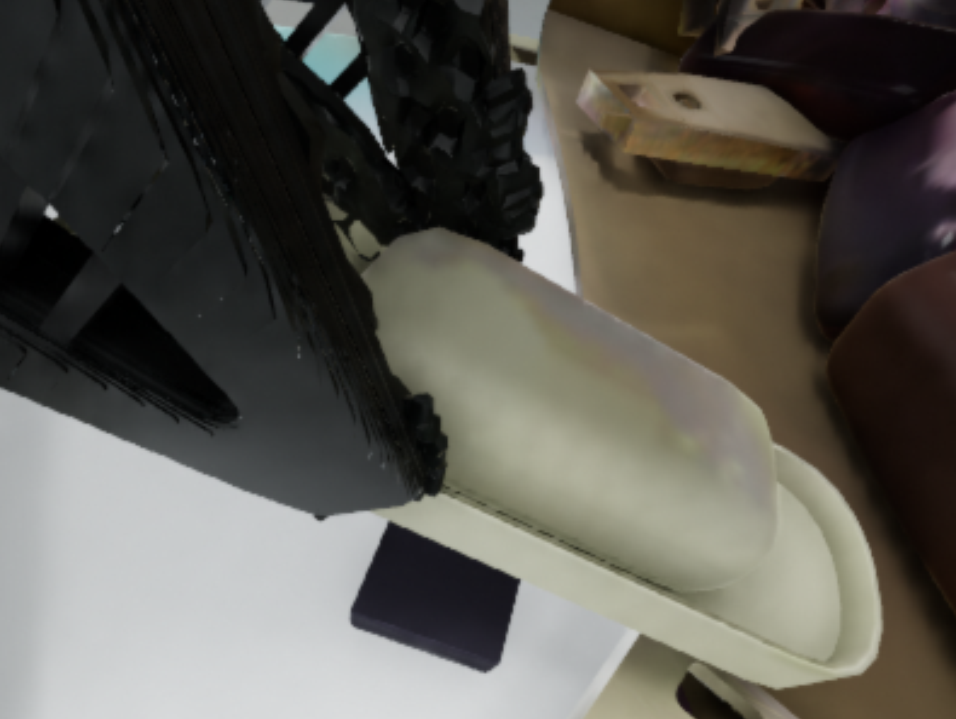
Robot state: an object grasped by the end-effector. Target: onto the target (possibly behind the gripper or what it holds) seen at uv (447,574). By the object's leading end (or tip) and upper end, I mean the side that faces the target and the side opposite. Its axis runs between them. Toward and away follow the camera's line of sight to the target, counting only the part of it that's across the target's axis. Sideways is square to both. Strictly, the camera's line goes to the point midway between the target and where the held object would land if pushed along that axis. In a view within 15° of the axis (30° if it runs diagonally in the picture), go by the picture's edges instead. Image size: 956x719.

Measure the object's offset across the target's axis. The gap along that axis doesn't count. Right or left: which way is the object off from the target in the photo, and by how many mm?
Left, 3 mm
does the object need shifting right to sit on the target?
yes
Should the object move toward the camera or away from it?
toward
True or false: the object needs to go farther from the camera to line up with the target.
False
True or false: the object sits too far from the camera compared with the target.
True
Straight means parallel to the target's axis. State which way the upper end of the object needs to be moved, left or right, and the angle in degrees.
Left, 6.3 degrees
